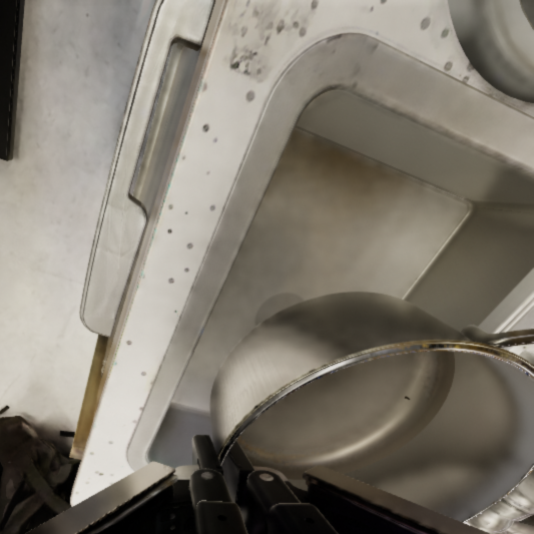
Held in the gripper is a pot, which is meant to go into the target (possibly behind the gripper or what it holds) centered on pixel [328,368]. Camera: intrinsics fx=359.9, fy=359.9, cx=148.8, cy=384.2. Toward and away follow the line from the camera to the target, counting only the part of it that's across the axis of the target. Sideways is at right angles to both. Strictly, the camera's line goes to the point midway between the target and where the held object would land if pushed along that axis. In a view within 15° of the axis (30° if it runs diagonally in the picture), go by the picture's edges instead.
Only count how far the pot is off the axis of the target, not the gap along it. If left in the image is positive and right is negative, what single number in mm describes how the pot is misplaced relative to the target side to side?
+11.2 mm
